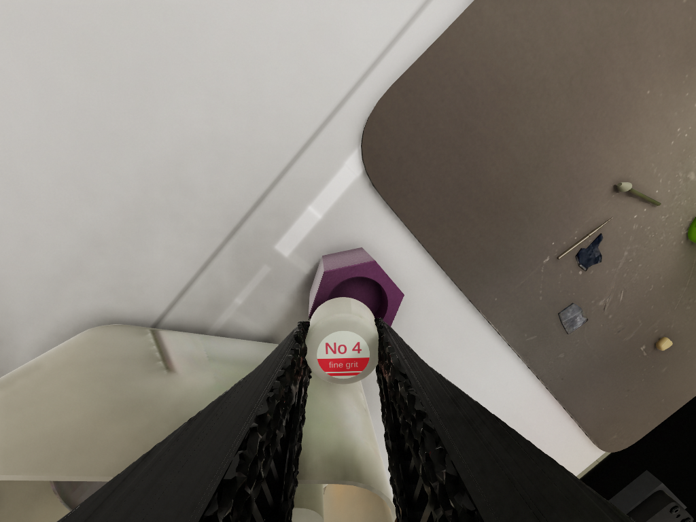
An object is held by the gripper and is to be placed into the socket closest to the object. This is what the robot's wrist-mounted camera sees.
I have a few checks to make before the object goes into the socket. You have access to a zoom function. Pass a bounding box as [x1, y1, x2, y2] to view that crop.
[250, 280, 410, 440]
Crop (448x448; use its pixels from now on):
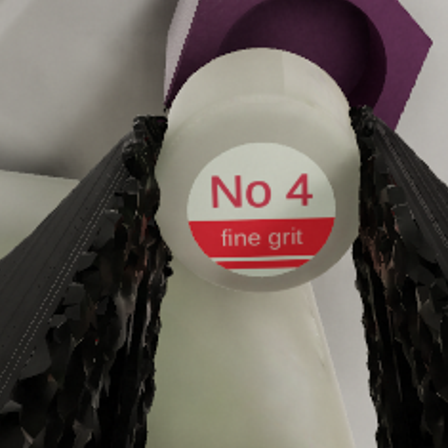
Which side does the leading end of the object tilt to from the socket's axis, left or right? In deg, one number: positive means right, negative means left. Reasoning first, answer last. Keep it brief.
Leading end at (260, 136)
10 mm back along its center line: (260, 170)
If it were straight, that would be at (268, 173)
The difference has a component of 6.6 px left
At about 6.88 px/mm, that's 6.6 / 6.88 = 1.0 mm
Its rear end leans asin(1.0 / 10) = 6° that way, so its leading end points right
=> +6
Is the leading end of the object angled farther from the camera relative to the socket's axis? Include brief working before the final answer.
Leading end at (260, 136)
10 mm back along its center line: (260, 170)
If it were straight, that would be at (268, 173)
The difference has a component of 5.8 px closer to the camera
At about 5.91 px/mm, that's 5.8 / 5.91 = 1.0 mm
Its rear end leans asin(1.0 / 10) = 6° that way, so its leading end points farther from the camera
=> yes
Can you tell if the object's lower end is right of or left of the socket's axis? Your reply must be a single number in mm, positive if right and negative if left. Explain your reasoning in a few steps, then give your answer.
Leading end at (260, 136), socket at (301, 74)
Gap along the axis ≈ 14.1 mm
Pushed straight in, it lands at (251, 94)
Its miss has a component of 54.0 px left
Scale that way ≈ 5.47 px/mm
Offset = 54.0 / 5.47 = 9.9 mm
=> -9.9
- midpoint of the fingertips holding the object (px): (259, 146)
